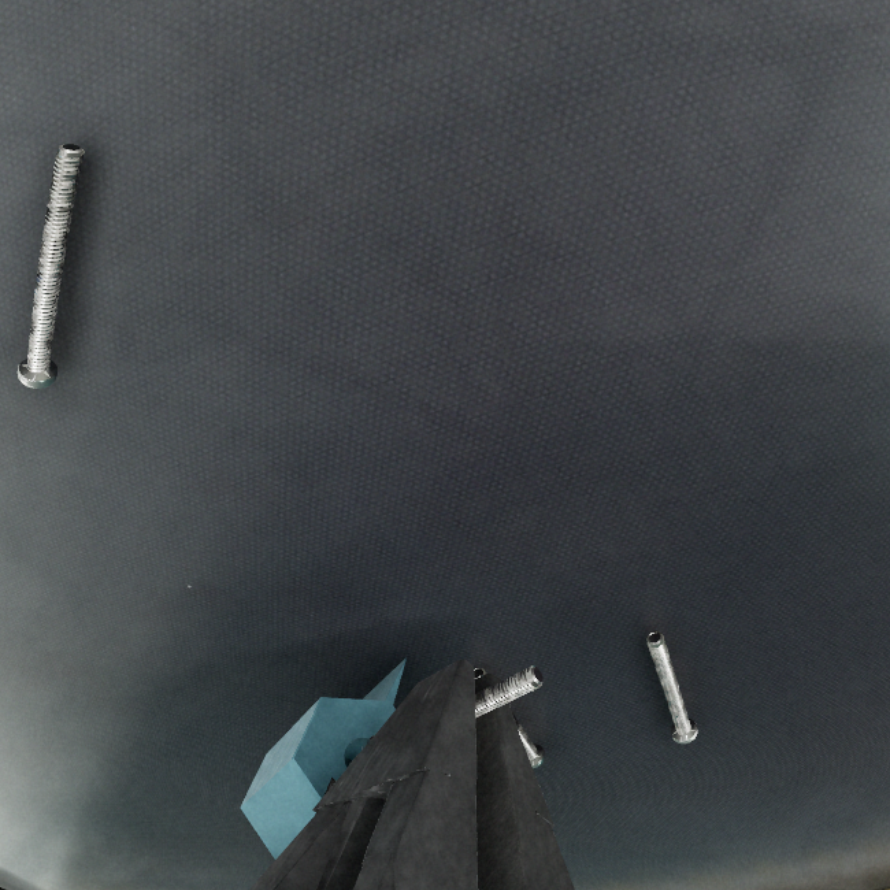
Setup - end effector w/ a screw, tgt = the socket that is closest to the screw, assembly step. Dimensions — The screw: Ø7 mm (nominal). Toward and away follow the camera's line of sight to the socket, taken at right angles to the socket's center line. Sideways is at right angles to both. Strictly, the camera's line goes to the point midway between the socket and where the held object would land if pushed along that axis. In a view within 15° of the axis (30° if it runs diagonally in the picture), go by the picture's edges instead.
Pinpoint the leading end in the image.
(371, 755)
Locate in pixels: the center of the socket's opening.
(366, 760)
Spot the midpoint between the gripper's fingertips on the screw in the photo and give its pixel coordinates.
(451, 701)
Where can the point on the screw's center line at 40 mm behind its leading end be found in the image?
(526, 681)
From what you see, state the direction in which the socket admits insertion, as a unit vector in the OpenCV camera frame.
[-0.44, 0.54, 0.72]
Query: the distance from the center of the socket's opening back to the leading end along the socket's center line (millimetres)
2.7 mm
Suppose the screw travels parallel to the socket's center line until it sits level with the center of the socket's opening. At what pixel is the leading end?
(365, 759)
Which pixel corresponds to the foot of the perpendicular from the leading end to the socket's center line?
(372, 755)
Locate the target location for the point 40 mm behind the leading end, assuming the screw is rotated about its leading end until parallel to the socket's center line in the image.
(479, 668)
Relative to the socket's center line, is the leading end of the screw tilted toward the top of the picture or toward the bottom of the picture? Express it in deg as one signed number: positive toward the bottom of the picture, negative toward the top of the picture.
-9.7
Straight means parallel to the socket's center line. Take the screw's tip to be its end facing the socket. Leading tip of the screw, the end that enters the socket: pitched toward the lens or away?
Toward the lens
